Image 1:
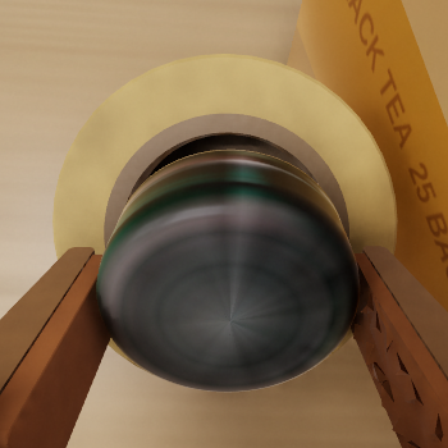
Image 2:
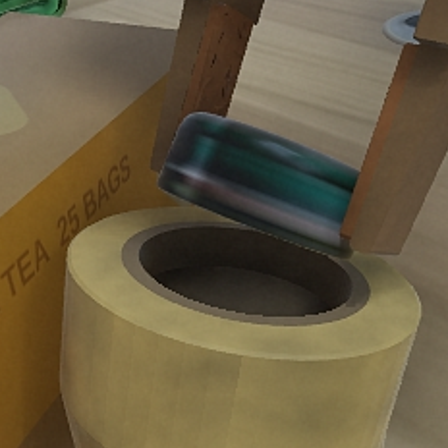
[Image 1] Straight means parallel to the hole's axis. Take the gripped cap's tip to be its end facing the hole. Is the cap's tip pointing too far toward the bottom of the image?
No
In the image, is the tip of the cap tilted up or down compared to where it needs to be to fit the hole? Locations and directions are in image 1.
up
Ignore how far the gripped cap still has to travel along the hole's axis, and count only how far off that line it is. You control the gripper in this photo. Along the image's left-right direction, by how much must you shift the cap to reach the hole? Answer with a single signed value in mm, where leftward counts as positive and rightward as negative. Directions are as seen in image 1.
+1 mm
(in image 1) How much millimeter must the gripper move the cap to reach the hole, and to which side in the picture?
1 mm to the left
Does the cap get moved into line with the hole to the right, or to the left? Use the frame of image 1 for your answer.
left
